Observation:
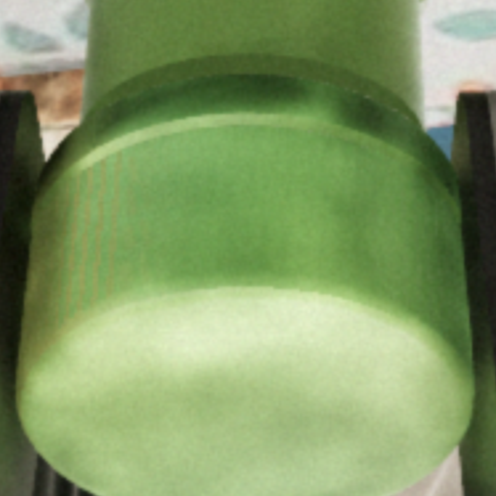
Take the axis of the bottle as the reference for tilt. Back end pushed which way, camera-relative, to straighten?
Away from the camera.
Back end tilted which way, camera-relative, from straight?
Toward the camera.
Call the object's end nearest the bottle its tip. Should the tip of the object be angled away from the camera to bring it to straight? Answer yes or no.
no
